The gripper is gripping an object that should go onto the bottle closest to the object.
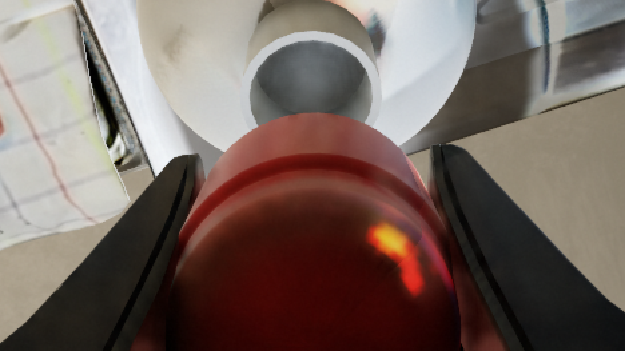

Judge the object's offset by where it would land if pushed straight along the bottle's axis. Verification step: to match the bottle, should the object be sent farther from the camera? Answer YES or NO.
NO
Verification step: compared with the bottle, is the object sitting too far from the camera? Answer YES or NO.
YES
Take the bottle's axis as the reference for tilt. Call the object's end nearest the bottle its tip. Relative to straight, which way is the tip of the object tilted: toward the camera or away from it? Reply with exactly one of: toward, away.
away
